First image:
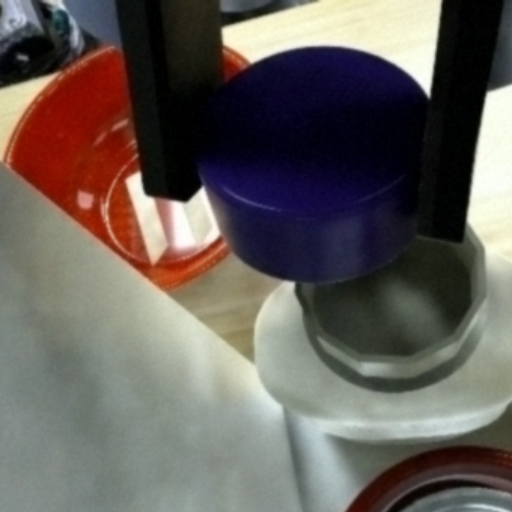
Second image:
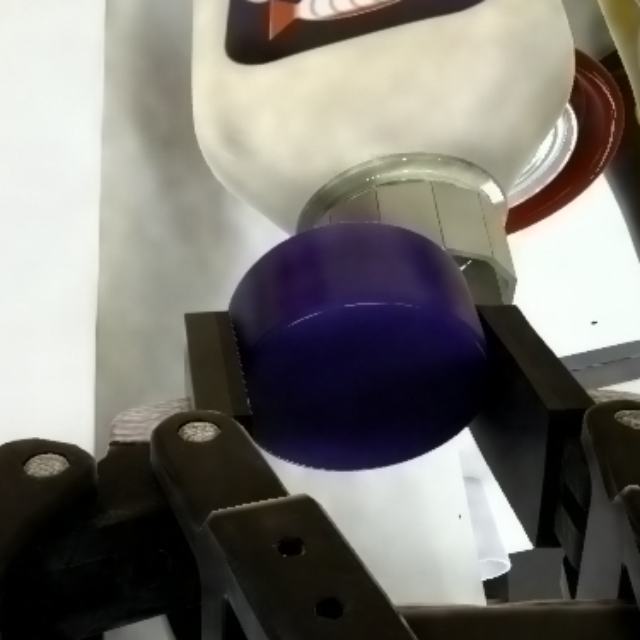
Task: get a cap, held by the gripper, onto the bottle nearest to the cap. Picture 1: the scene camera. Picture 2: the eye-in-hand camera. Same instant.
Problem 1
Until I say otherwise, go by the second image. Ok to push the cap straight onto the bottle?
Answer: Not yet. Tilt the cap's back end 4° to the left and 13° away from the viewer, pivoting on its leading end. Shift the cap 11.7 mm to the right and 13.8 mm away from the viewer. Then push it straight on.
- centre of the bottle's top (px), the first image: (387, 270)
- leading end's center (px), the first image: (319, 191)
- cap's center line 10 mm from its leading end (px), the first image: (315, 154)
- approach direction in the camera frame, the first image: [0.19, 0.34, 0.92]
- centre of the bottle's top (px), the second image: (413, 305)
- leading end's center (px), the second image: (344, 314)
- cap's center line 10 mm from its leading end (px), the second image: (353, 359)
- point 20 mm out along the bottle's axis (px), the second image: (431, 406)
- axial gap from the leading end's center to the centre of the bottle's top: 7.7 mm
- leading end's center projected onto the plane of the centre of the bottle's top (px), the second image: (338, 275)
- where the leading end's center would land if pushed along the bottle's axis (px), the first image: (325, 209)
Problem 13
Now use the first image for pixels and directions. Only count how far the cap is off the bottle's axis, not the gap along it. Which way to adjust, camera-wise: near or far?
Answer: Near.
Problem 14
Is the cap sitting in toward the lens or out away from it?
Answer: out
